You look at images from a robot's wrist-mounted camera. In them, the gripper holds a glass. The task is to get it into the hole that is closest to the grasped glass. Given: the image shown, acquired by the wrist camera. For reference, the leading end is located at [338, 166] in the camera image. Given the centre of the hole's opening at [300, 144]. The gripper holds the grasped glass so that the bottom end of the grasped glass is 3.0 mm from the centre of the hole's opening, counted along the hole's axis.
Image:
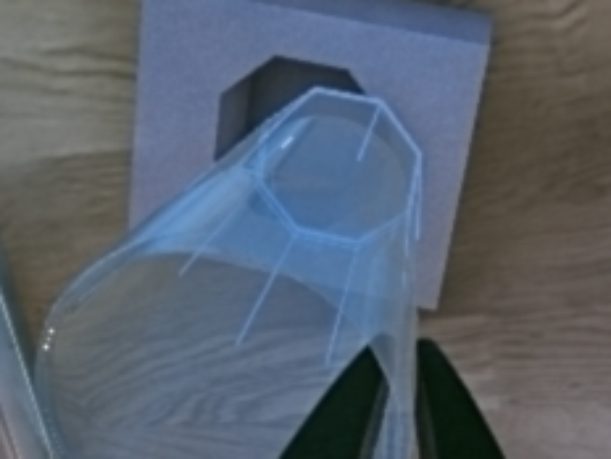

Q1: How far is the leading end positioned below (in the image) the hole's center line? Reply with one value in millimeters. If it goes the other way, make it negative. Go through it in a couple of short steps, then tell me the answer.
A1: Leading end at [338, 166], hole at [300, 144]
Gap along the axis ≈ 3.0 mm
Pushed straight in, it lands at [340, 163]
Its miss has a component of 16.2 px down in the image
Scale that way ≈ 2.55 px/mm
Offset = 16.2 / 2.55 = 6.4 mm
Final answer: +6.4
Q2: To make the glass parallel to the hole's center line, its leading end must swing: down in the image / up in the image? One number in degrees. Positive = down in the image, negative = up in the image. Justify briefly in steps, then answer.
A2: Leading end at [338, 166]
50 mm back along its center line: [306, 231]
If it were straight, that would be at [304, 229]
The difference has a component of 1.3 px down in the image
At about 3.01 px/mm, that's 1.3 / 3.01 = 0.4 mm
Its tail end leans asin(0.4 / 50) = 0° that way
Final answer: 0
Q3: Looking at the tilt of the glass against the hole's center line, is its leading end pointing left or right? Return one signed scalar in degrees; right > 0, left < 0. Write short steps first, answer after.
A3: Leading end at [338, 166]
50 mm back along its center line: [306, 231]
If it were straight, that would be at [304, 229]
The difference has a component of 1.8 px right
At about 3.23 px/mm, that's 1.8 / 3.23 = 0.6 mm
Its tail end leans asin(0.6 / 50) = 1° that way, so its leading end points left
Final answer: -1
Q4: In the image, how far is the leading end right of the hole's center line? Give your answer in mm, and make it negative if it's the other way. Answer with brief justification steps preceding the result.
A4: Leading end at [338, 166], hole at [300, 144]
Gap along the axis ≈ 3.0 mm
Pushed straight in, it lands at [340, 163]
Its miss has a component of 39.7 px right
Scale that way ≈ 2.67 px/mm
Offset = 39.7 / 2.67 = 14.9 mm
Final answer: +14.9
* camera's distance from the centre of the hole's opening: 28.8 cm
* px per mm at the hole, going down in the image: 2.6
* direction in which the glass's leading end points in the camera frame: [0.15, -0.29, 0.95]
